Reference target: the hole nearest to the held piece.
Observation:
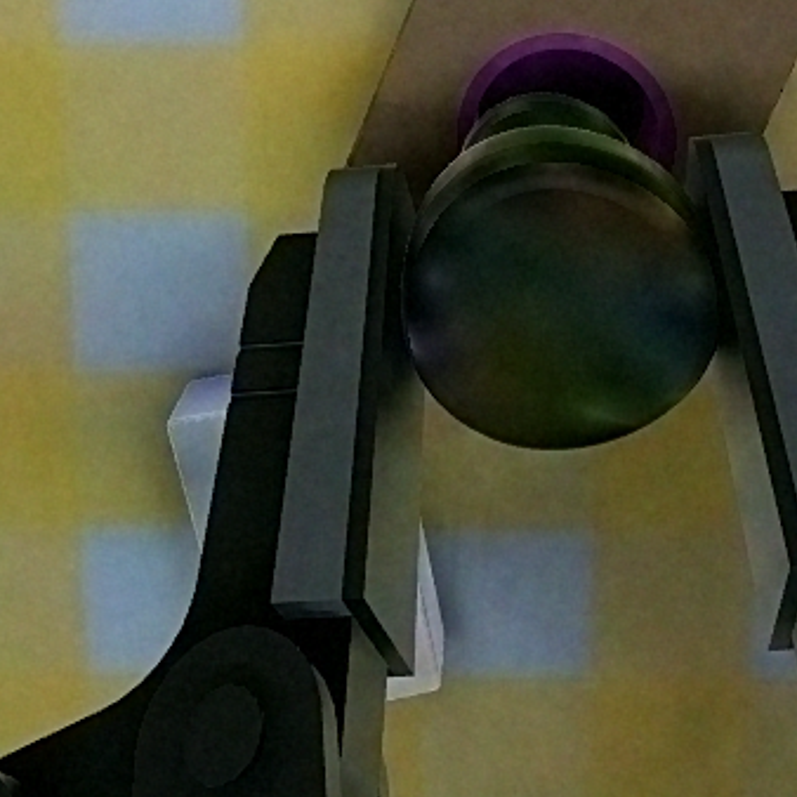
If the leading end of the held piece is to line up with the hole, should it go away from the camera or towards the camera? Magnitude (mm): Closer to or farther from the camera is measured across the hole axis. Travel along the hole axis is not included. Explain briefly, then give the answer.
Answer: Leading end at [547, 173], hole at [566, 137]
Gap along the axis ≈ 7.7 mm
Pushed straight in, it lands at [545, 149]
Its miss has a component of 8.5 px away from the camera
Scale that way ≈ 7.69 px/mm
Offset = 8.5 / 7.69 = 1.1 mm
Answer: Towards, 1.1 mm
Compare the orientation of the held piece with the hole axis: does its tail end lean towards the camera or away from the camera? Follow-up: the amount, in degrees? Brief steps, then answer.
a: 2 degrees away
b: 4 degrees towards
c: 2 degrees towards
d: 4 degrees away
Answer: If it were straight, the held piece would be seen about 23° from end-on
It's seen about 25° from end-on
Its tail end leans 25 - 23 = 2° away from the camera, so its leading end points towards the camera
Answer: a
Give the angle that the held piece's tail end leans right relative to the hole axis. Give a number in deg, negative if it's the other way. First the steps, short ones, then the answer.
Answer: Leading end at [547, 173]
20 mm back along its center line: [552, 262]
If it were straight, that would be at [555, 254]
The difference has a component of 5.0 px left
At about 10.19 px/mm, that's 5.0 / 10.19 = 0.5 mm
Its tail end leans asin(0.5 / 20) = 1° that way, so its leading end points right
Answer: -1
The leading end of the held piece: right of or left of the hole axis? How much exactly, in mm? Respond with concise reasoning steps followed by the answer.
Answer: Leading end at [547, 173], hole at [566, 137]
Gap along the axis ≈ 7.7 mm
Pushed straight in, it lands at [545, 149]
Its miss has a component of 22.8 px left
Scale that way ≈ 8.0 px/mm
Offset = 22.8 / 8.0 = 2.8 mm
Answer: Left, 2.8 mm
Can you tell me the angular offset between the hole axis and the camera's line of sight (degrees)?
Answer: 21 degrees
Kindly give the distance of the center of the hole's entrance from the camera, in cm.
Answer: 13.1 cm
